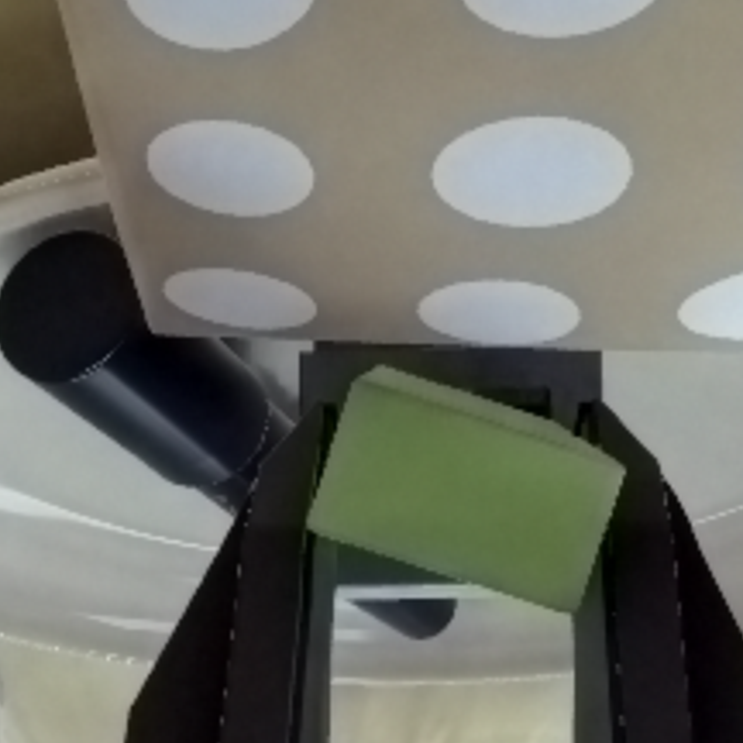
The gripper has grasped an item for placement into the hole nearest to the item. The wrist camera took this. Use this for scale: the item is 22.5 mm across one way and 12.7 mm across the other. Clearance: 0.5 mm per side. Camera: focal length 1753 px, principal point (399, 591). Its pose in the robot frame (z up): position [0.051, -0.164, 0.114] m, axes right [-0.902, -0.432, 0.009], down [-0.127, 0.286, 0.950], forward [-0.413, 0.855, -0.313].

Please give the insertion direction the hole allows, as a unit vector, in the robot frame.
[-0.44, 0.86, -0.25]
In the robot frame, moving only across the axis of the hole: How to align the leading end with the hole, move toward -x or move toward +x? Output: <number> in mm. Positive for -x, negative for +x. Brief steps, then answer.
Move to the right ≈ 0.4 mm, along [-0.89, -0.45, 0.02]
Move toward the bottom of the picture ≈ -0.3 mm, along [-0.10, 0.23, 0.97]
x: 0.4 × -0.89 + -0.3 × -0.1 = -0.3 mm
=> 0.3
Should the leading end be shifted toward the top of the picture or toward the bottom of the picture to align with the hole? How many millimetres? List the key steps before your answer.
Leading end at (451, 443), hole at (455, 444)
Gap along the axis ≈ 2.2 mm
Pushed straight in, it lands at (451, 446)
Its miss has a component of 2.5 px toward the bottom of the picture
Scale that way ≈ 8.24 px/mm
Offset = 2.5 / 8.24 = 0.3 mm
=> up, 0.3 mm
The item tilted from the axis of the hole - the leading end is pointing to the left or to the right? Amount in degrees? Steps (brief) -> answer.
Leading end at (451, 443)
50 mm back along its center line: (460, 476)
If it were straight, that would be at (454, 361)
The difference has a component of 5.6 px to the right
At about 11.01 px/mm, that's 5.6 / 11.01 = 0.5 mm
Its back end leans asin(0.5 / 50) = 1° that way, so its leading end points to the left
=> left, 1°
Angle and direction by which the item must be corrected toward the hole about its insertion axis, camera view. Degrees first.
19° counterclockwise
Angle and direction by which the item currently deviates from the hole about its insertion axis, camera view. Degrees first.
19° clockwise
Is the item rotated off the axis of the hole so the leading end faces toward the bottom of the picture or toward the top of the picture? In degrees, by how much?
up, 12°
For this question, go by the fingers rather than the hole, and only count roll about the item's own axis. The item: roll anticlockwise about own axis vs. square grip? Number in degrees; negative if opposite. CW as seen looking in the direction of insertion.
-19
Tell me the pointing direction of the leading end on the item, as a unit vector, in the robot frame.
[-0.40, 0.80, -0.44]
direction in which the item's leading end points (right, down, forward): [0.01, -0.14, 0.99]
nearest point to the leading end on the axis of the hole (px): (455, 441)
